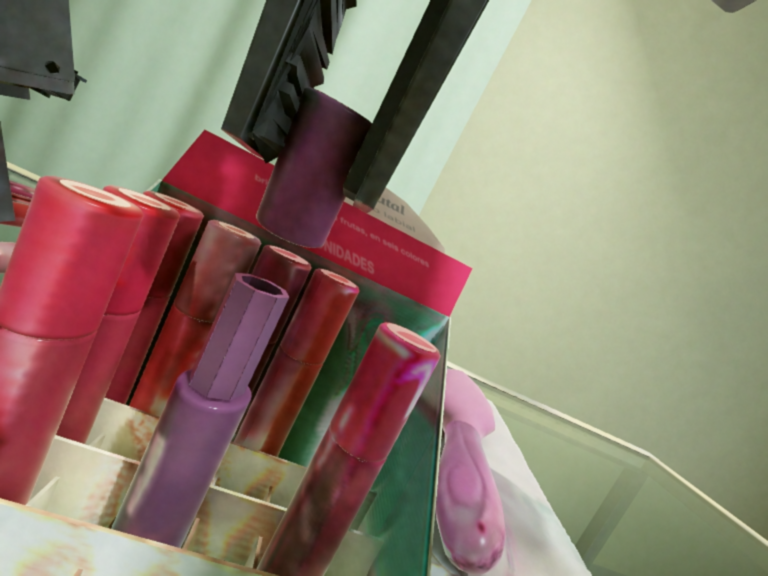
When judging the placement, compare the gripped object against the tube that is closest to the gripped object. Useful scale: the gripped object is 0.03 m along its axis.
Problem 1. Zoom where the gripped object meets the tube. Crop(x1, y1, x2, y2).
crop(150, 70, 410, 330)
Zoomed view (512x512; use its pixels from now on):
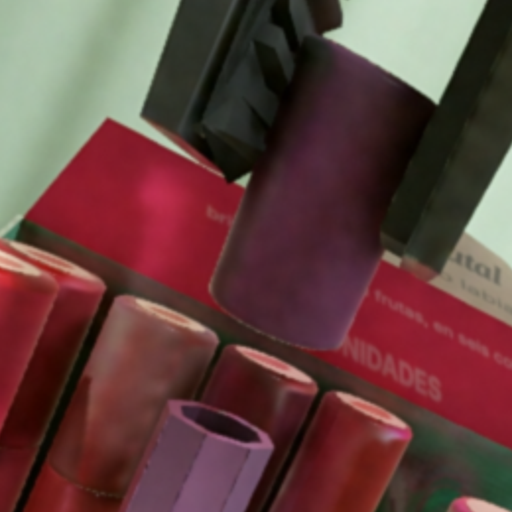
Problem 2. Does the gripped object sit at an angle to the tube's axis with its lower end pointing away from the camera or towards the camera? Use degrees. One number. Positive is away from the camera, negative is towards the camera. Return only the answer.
+13
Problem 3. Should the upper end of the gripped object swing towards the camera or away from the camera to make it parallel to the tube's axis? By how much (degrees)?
Away, 13°
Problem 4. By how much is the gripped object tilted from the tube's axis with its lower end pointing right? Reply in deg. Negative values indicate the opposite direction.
+2
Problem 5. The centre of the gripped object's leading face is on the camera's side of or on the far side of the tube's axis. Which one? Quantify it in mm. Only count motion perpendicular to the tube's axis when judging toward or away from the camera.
Far side, 6.4 mm
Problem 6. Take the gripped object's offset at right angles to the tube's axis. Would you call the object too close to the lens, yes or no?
No
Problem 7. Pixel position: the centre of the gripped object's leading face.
(277, 317)
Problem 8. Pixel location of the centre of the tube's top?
(222, 424)
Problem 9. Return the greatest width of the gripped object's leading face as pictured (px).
145 px
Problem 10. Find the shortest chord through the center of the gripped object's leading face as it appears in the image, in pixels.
41 px
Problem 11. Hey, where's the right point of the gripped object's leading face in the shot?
(341, 345)
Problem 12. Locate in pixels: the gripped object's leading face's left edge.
(208, 287)
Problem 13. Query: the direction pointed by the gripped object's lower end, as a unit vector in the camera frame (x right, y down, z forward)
[-0.46, 0.83, 0.32]
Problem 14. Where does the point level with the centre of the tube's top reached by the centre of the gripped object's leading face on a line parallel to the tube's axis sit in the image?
(232, 414)
